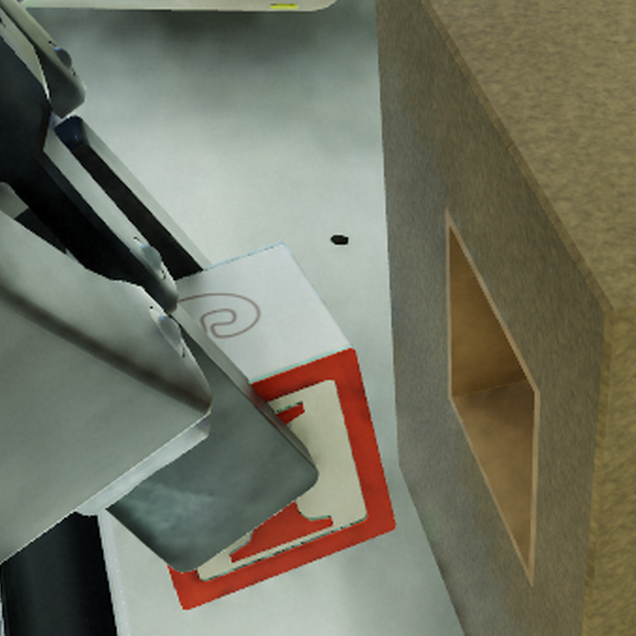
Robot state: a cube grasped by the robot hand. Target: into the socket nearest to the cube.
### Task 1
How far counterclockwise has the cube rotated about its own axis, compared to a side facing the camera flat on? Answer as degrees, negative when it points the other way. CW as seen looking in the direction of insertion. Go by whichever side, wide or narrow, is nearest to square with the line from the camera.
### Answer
-36
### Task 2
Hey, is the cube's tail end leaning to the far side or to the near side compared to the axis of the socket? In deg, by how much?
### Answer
Near side, 1 degree
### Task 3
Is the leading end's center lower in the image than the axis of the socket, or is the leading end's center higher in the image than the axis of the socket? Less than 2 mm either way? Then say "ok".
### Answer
Higher
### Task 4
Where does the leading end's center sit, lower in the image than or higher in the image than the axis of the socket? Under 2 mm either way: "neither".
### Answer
Higher
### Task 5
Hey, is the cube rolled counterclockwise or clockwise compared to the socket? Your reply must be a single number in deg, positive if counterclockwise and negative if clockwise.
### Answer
10
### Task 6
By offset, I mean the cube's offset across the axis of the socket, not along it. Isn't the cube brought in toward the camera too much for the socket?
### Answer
No
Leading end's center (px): [339, 380]
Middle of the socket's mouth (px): [488, 396]
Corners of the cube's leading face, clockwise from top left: [284, 239], [355, 345], [398, 528], [327, 408]
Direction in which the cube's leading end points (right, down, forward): [0.93, -0.32, 0.19]
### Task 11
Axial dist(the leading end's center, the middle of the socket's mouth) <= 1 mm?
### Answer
No
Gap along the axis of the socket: 15.6 mm
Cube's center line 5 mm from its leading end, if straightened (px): [303, 388]
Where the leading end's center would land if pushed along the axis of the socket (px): [452, 355]
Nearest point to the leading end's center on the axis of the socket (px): [367, 423]
